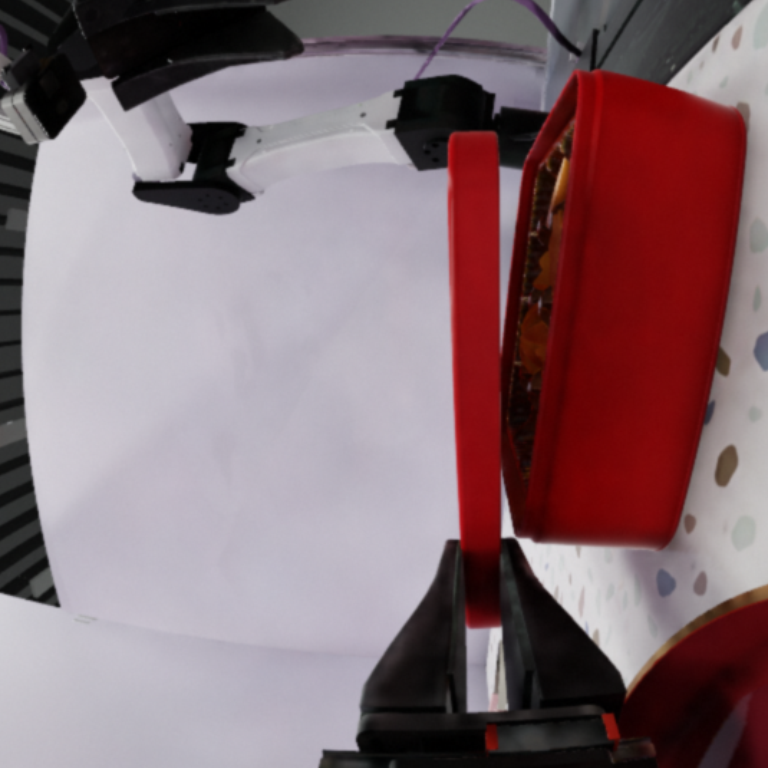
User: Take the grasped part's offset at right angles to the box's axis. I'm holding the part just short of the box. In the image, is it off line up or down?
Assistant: down

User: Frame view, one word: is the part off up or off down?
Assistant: down

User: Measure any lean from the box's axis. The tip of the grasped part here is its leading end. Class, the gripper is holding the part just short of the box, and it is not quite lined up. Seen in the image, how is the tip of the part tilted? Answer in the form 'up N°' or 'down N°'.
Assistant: up 6.8°
